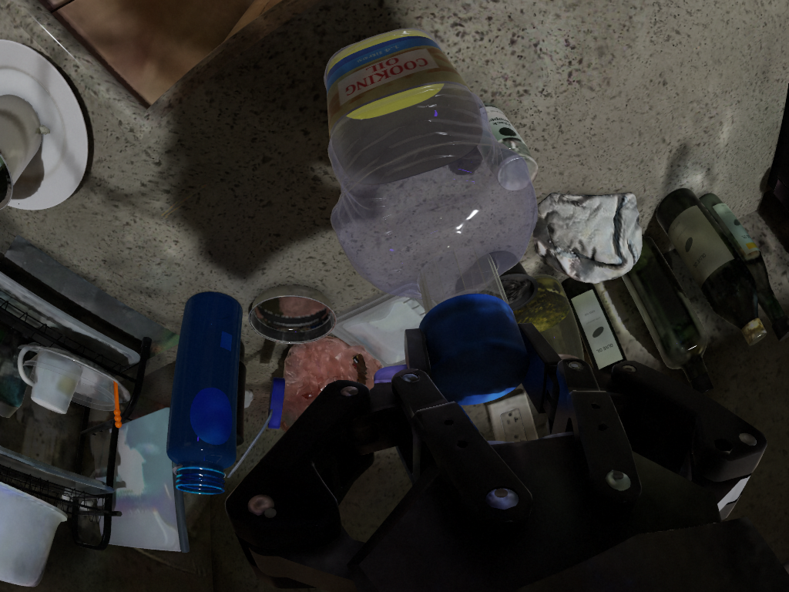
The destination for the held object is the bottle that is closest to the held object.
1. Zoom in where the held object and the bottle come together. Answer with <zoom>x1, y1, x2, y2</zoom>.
<zoom>330, 210, 510, 390</zoom>
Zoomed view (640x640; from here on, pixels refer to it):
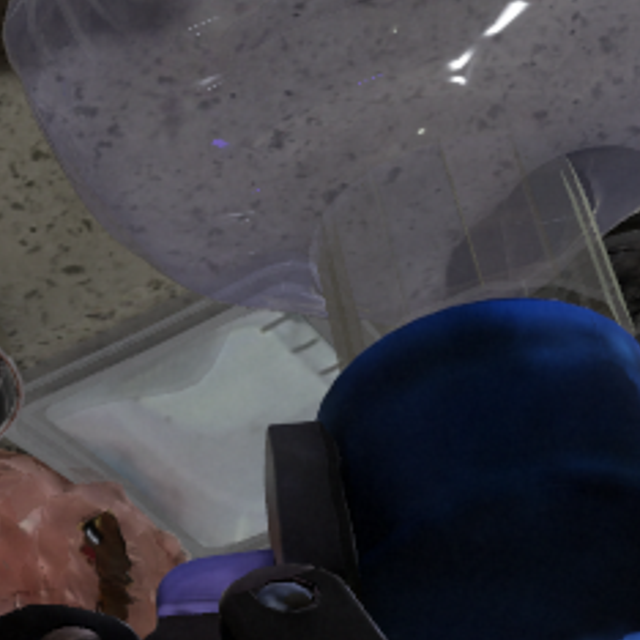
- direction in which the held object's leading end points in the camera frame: [-0.07, -0.71, 0.70]

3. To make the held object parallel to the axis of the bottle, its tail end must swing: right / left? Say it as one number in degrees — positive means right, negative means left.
+1
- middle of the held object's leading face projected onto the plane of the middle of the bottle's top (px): [473, 376]
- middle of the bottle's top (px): [491, 369]
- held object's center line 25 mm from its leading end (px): [525, 590]

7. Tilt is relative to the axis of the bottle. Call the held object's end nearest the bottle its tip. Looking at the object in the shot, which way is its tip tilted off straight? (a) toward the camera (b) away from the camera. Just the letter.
b

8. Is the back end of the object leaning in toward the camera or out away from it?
toward
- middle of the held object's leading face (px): [484, 415]
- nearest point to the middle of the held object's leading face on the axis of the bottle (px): [502, 409]
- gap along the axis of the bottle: 5.7 mm
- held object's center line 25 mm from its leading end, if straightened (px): [533, 604]
